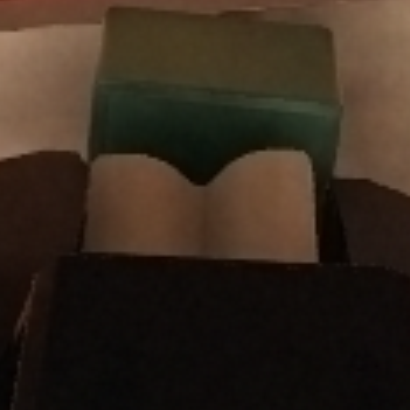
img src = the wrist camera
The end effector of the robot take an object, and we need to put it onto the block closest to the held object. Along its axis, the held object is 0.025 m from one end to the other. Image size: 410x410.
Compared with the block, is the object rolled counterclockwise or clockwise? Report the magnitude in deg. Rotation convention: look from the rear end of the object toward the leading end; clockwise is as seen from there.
Counterclockwise, 8°
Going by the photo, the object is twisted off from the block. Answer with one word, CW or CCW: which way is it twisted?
CCW
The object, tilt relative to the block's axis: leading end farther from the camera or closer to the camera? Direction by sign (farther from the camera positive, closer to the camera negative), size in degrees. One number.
-17
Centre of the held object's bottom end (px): [203, 229]
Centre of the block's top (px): [204, 206]
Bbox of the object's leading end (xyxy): [89, 144, 312, 307]
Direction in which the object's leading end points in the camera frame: [0.01, -0.60, 0.80]
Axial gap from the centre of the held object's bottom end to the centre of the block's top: 6.8 mm
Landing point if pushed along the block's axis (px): [203, 203]
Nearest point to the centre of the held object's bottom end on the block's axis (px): [204, 232]
